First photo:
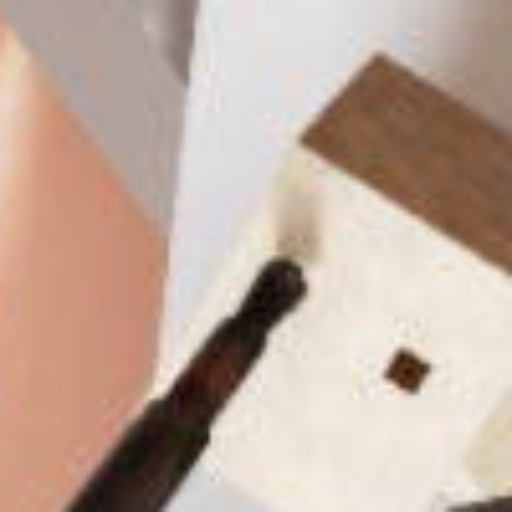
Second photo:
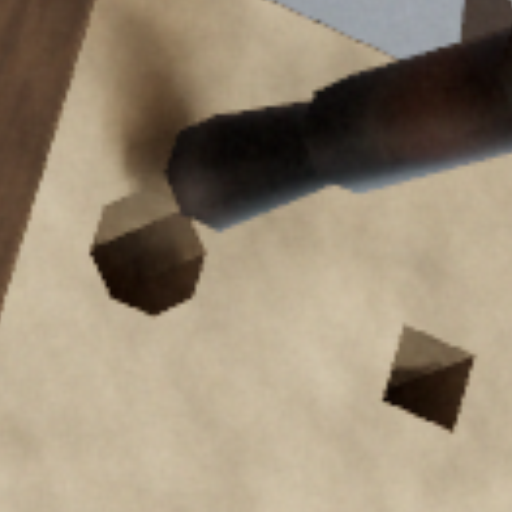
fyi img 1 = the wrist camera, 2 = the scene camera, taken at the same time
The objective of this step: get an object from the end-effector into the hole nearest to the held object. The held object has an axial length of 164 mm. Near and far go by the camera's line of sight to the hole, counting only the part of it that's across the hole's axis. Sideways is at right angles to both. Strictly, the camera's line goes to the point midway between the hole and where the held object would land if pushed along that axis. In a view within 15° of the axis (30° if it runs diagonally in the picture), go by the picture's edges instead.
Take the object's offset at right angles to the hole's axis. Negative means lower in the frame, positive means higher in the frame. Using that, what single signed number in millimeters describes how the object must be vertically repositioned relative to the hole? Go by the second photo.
-3 mm
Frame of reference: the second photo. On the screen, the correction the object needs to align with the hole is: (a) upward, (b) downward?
(b) downward
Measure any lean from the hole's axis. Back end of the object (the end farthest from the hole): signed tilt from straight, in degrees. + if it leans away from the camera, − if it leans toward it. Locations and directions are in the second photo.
-3°
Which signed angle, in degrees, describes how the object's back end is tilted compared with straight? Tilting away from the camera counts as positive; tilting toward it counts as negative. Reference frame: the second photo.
-3°
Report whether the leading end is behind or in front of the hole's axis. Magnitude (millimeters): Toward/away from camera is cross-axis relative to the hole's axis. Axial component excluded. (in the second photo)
3 mm behind
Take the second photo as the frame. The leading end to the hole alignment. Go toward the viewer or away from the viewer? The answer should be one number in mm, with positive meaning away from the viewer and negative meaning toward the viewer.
-3
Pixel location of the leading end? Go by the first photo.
(284, 279)
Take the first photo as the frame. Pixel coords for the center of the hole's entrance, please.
(278, 290)
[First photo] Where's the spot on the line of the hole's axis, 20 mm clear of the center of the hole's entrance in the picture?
(241, 338)
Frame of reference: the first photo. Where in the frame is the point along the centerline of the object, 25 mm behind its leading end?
(229, 354)
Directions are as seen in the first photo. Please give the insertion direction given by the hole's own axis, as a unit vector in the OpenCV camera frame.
[0.29, -0.43, 0.85]
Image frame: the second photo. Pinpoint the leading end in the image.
(209, 175)
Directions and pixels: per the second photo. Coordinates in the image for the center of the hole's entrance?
(148, 252)
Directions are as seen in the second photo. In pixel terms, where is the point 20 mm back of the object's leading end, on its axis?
(356, 134)
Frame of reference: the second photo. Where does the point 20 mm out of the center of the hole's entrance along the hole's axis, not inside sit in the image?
(297, 188)
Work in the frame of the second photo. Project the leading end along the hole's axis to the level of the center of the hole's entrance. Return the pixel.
(167, 194)
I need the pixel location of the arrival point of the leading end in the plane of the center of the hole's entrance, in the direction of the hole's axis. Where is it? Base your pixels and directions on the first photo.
(294, 266)
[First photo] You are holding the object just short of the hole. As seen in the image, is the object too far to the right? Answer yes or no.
Yes
